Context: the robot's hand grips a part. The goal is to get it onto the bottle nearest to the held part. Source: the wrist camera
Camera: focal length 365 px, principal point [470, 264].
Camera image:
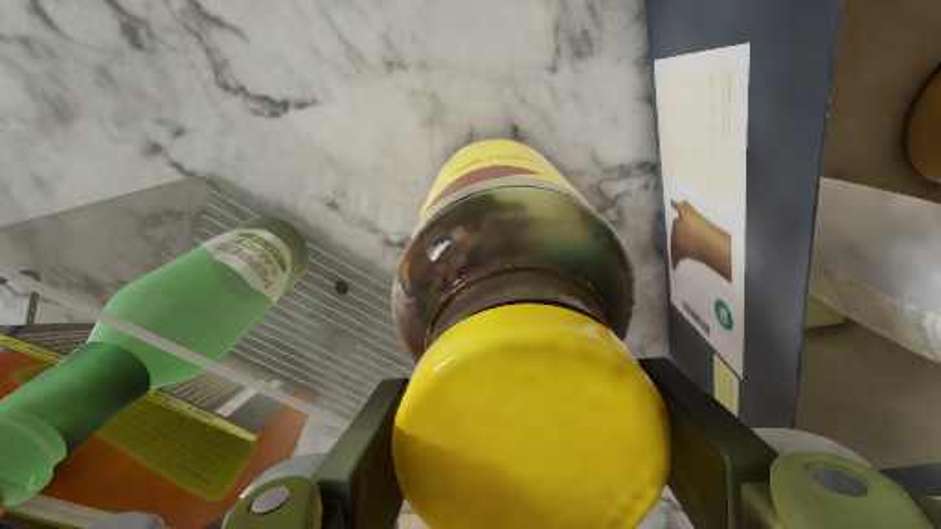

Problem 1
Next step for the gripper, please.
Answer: Swing the part's back end 10.3° farther from the camera, pivoting on its leading end. Move the part 3.1 mm closer to the camera. Then guide it straight on.
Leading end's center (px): [524, 415]
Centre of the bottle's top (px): [523, 384]
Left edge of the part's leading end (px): [407, 427]
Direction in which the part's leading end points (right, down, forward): [0.05, -0.26, 0.96]
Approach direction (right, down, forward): [0.02, -0.43, 0.90]
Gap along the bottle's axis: 6.5 mm
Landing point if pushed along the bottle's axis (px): [521, 394]
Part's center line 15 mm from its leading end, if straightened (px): [532, 475]
